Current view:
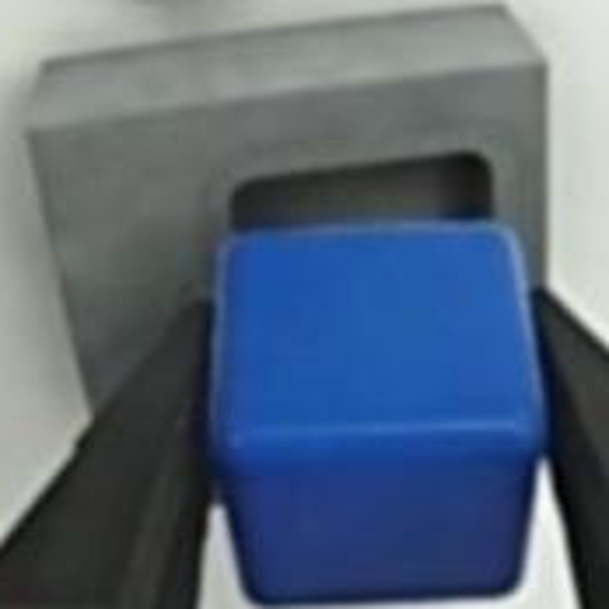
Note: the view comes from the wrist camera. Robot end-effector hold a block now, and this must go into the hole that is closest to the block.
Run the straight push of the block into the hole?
Not yet. Swing the block's tail end 9.4° right and 13.5° closer to the camera, pivoting on its leading end. Move the block 1.3 mm right and 4.7 mm farther from the camera. Then slide it straight in.
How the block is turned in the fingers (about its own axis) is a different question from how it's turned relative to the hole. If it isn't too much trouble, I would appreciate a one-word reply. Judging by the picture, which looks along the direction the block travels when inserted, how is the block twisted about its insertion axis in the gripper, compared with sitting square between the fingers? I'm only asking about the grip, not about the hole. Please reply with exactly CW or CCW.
CW
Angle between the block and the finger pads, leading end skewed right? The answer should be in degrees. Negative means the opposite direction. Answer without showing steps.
-0.4
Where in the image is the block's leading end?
(370, 316)
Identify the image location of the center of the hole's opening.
(369, 279)
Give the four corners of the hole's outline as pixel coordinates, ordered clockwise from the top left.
(224, 181), (492, 147), (497, 368), (256, 402)
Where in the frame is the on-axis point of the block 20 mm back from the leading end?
(375, 421)
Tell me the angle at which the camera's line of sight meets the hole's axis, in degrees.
30.7
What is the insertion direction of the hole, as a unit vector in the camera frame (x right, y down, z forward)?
[-0.16, -0.58, 0.80]
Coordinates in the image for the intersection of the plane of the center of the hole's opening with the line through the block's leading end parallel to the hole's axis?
(354, 258)
